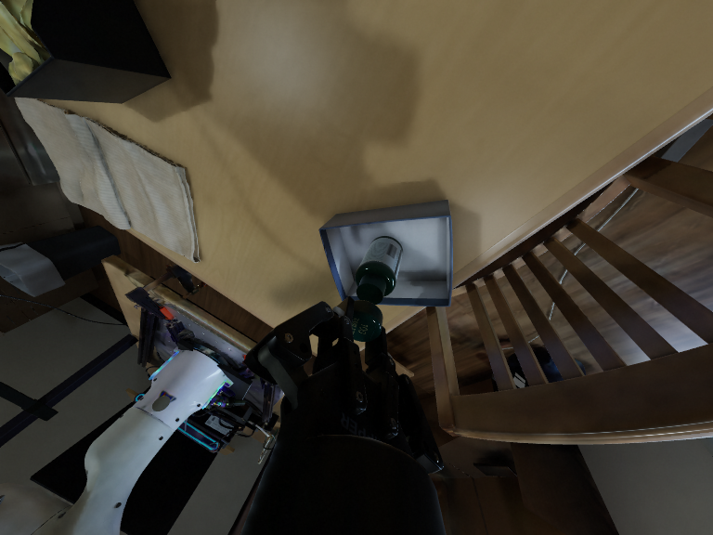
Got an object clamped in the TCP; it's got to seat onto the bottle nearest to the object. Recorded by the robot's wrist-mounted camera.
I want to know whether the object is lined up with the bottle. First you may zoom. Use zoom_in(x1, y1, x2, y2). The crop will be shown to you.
zoom_in(330, 260, 430, 360)
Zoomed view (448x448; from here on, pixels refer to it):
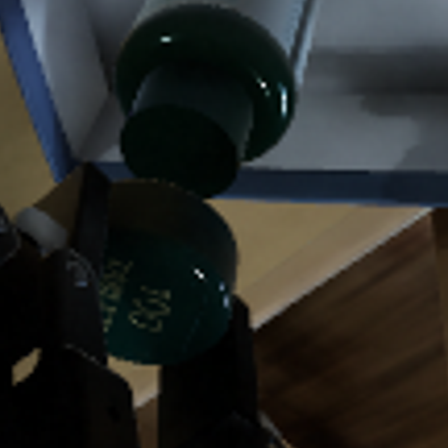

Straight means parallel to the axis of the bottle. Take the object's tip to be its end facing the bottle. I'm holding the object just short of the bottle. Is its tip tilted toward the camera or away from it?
Away from the camera.

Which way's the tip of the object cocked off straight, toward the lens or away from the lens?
Away

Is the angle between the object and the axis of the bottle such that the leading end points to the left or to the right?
Left

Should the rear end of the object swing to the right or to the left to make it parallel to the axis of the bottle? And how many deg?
Left, 3°

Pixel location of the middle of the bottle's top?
(178, 154)

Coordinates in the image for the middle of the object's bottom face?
(151, 245)

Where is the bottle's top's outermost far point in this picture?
(162, 195)

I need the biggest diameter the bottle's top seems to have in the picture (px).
124 px

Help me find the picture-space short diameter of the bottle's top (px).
90 px

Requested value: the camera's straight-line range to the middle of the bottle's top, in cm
23.8 cm

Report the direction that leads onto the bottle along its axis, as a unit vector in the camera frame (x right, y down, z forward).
[0.29, -0.54, 0.79]

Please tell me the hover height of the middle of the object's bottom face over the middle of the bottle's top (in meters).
0.0303 m

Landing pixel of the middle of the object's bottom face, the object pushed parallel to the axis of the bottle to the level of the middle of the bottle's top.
(184, 158)

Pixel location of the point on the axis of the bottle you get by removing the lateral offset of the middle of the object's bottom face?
(144, 240)
